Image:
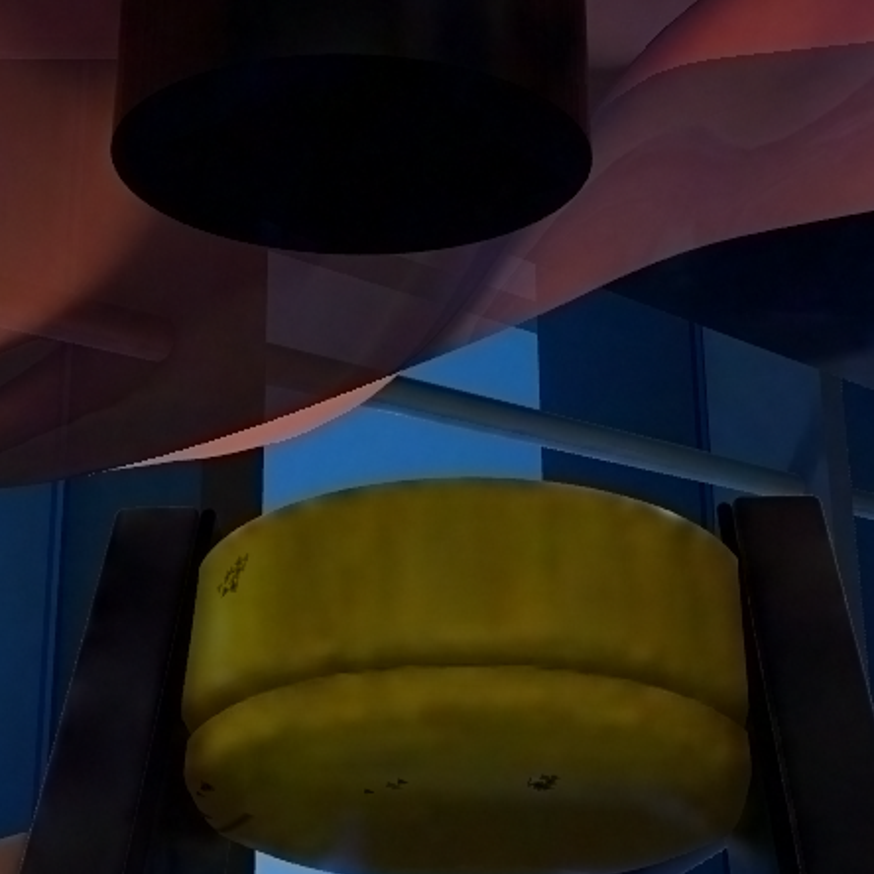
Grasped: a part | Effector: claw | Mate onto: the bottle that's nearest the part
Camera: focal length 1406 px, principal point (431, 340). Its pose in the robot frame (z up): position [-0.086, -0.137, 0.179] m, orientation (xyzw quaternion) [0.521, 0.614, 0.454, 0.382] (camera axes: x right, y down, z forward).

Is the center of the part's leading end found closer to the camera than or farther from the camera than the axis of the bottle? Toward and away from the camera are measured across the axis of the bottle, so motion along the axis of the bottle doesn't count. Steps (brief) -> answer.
Leading end at (469, 607), bottle at (353, 170)
Gap along the axis ≈ 26.7 mm
Pushed straight on, it lands at (465, 264)
Its miss has a component of 93.4 px farther from the camera
Scale that way ≈ 5.21 px/mm
Offset = 93.4 / 5.21 = 17.9 mm
Answer: farther

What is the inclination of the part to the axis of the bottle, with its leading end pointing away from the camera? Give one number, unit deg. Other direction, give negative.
+17

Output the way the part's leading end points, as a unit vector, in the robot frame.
[0.28, 0.06, -0.96]

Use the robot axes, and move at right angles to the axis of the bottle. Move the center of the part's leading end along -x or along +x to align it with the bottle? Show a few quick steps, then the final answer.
Move right ≈ -8.0 mm, along [-0.15, 0.99, 0.00]
Move farther from the camera ≈ -17.9 mm, along [0.99, 0.15, 0.00]
x: -8.0 × -0.15 + -17.9 × 0.99 = -16.5 mm
Answer: -x

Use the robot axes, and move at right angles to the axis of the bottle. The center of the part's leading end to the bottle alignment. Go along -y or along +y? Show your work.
Move right ≈ -8.0 mm, along [-0.15, 0.99, 0.00]
Move farther from the camera ≈ -17.9 mm, along [0.99, 0.15, 0.00]
y: -8.0 × 0.99 + -17.9 × 0.15 = -10.6 mm
Answer: -y

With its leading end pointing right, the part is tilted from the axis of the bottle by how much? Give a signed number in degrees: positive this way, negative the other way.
+1
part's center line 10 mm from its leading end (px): (470, 743)
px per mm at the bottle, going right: 15.1
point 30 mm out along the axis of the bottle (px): (347, 629)
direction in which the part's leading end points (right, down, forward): [0.01, -0.83, 0.56]
